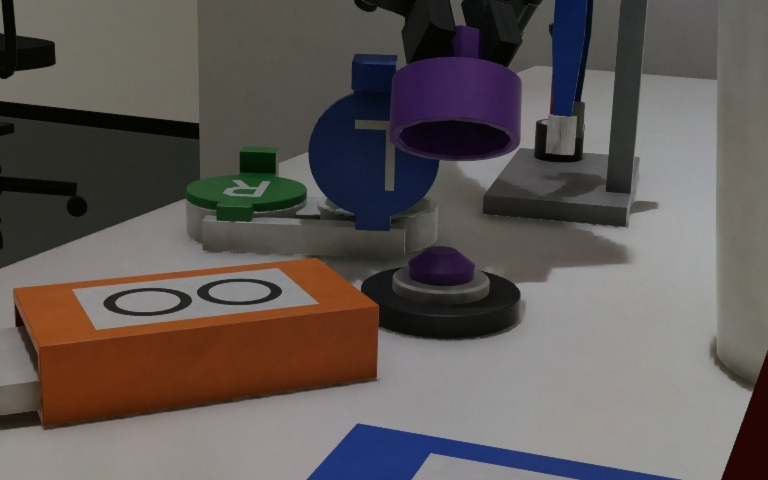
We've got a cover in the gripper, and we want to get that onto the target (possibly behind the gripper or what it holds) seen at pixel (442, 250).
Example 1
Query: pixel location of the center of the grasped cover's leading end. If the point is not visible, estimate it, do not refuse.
x=454, y=140

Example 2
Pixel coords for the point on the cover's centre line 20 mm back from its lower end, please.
x=457, y=76

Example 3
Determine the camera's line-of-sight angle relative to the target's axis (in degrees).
74

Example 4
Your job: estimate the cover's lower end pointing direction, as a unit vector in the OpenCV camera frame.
[-0.06, 0.97, -0.25]

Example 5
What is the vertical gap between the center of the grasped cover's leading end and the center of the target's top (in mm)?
33.3

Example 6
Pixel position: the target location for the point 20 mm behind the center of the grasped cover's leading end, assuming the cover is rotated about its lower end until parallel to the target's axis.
x=457, y=71

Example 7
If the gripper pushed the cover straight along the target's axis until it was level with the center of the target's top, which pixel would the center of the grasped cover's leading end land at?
x=449, y=251

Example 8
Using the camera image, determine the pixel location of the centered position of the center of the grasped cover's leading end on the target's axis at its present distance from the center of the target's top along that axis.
x=446, y=140

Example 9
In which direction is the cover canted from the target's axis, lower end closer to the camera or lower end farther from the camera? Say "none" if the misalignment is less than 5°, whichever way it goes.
closer

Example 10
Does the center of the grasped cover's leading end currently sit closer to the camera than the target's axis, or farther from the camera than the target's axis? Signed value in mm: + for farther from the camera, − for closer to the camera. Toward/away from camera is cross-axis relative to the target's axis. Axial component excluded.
-0.7

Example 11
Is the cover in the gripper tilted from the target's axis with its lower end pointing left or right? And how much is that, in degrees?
0°
